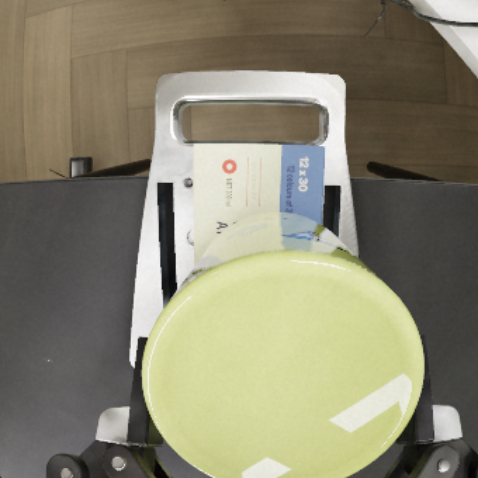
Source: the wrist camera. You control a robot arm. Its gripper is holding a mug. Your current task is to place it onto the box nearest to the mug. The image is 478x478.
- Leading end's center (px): (276, 294)
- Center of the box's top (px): (255, 320)
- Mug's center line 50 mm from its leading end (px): (280, 333)
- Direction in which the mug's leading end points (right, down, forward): [0.01, -0.17, 0.99]
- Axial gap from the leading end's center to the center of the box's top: 21.9 mm
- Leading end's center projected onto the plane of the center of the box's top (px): (275, 280)
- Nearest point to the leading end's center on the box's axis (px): (254, 337)

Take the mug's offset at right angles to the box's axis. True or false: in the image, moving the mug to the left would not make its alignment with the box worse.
True

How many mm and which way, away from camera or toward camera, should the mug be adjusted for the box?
25.4 mm away from the camera.

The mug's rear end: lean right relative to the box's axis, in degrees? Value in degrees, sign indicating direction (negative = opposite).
0

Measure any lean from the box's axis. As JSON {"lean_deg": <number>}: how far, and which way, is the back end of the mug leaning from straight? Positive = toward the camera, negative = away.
{"lean_deg": 4}

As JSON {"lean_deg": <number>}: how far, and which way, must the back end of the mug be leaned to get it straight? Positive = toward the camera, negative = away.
{"lean_deg": -4}
